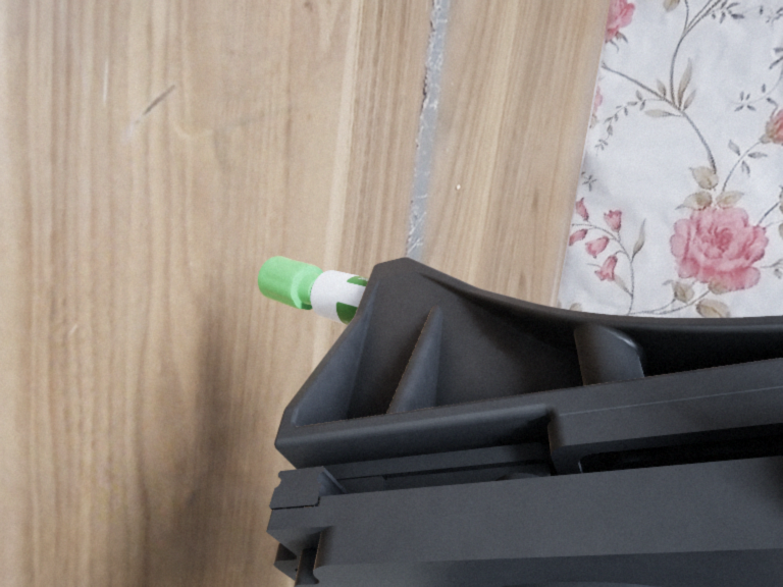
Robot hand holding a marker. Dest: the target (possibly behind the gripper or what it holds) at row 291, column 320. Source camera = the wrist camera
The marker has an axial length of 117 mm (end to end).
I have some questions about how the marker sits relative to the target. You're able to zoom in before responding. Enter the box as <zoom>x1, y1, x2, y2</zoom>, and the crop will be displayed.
<zoom>270, 230, 380, 340</zoom>
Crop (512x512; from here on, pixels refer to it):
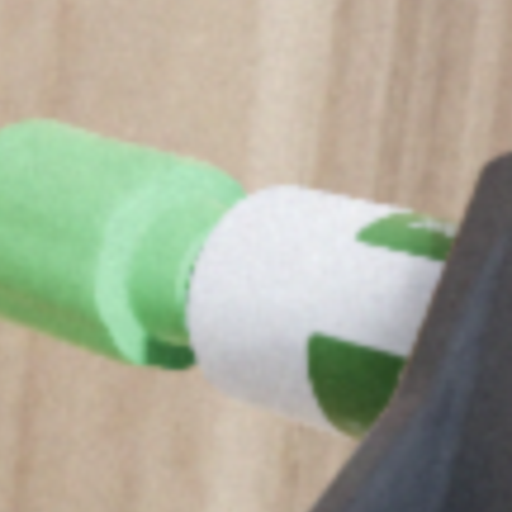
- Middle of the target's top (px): (235, 285)
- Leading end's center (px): (271, 295)
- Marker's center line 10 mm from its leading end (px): (359, 319)
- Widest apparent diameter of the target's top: 140 px
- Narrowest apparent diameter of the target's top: 106 px
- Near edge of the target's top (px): (183, 268)
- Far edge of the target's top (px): (286, 300)
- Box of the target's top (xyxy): [179, 215, 290, 353]
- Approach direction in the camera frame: [-0.72, -0.20, 0.67]
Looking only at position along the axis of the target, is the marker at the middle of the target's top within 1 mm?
Yes
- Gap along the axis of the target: 1 mm
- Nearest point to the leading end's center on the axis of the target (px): (241, 286)
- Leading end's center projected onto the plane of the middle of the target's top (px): (266, 294)
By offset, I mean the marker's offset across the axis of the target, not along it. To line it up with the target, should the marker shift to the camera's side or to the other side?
the camera's side
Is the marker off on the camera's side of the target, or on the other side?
the other side
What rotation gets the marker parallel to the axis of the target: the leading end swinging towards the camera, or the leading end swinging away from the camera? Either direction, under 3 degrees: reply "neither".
neither
